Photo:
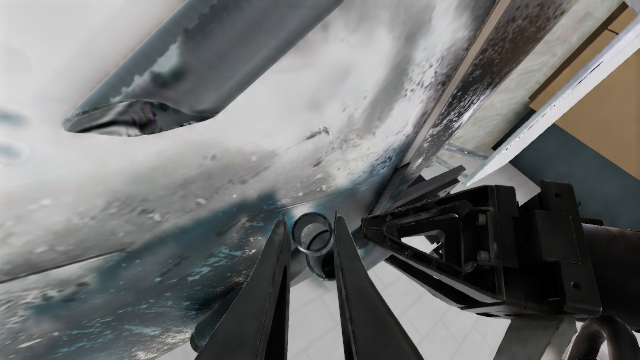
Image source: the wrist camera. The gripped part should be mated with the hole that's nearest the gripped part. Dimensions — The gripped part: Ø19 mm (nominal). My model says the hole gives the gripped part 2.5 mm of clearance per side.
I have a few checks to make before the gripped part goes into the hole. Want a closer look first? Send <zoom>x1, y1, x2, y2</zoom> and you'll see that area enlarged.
<zoom>240, 160, 370, 290</zoom>
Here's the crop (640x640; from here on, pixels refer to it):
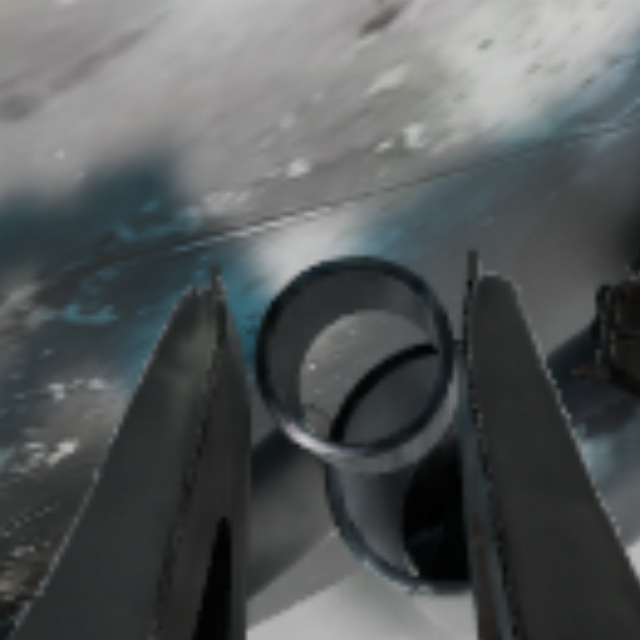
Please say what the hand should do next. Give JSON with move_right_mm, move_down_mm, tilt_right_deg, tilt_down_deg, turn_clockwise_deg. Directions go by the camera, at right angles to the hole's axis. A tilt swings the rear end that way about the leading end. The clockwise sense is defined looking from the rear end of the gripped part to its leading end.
{"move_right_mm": 8.2, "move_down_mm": 8.4, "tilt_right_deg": -4, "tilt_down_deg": -7, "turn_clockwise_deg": 0}
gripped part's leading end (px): (372, 385)
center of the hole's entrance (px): (449, 463)
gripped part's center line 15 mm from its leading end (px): (361, 366)
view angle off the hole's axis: 12.3°
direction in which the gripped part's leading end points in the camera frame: [0.06, 0.33, 0.94]
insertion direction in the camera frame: [0.13, 0.45, 0.88]
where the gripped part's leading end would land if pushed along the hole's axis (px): (374, 388)
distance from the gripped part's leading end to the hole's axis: 11.8 mm
